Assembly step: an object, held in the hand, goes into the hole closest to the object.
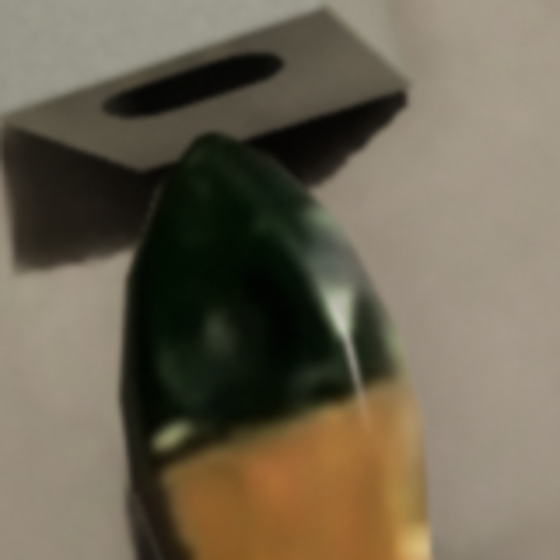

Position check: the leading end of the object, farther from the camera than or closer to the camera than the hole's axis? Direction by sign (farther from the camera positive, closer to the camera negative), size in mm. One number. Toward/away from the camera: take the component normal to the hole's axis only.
3

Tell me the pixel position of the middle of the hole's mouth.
(192, 86)

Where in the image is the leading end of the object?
(209, 136)

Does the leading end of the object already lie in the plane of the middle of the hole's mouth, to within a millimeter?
No

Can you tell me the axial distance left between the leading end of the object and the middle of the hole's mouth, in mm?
7

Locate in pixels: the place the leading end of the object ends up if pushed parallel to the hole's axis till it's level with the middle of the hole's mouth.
(199, 91)

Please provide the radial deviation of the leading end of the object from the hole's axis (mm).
3
